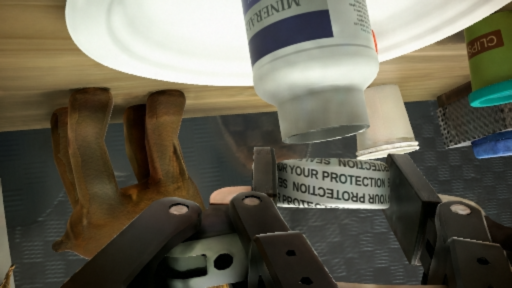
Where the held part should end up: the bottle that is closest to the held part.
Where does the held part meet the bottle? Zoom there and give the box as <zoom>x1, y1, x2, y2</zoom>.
<zoom>250, 60, 440, 250</zoom>
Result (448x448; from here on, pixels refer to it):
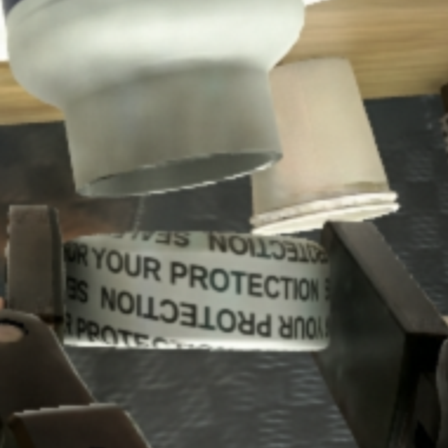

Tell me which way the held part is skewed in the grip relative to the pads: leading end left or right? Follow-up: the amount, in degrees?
1 degree left

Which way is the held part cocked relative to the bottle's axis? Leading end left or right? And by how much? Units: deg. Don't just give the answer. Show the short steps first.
Leading end at [189, 242]
10 mm back along its center line: [189, 310]
If it were straight, that would be at [201, 310]
The difference has a component of 11.9 px left
At about 6.91 px/mm, that's 11.9 / 6.91 = 1.7 mm
Its tail end leans asin(1.7 / 10) = 10° that way, so its leading end points right
So: 10 degrees right
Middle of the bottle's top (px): [178, 176]
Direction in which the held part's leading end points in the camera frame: [0.02, -0.99, 0.12]

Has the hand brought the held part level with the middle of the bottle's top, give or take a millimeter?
No
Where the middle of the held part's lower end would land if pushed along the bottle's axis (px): [176, 170]
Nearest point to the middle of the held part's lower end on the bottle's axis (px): [191, 246]
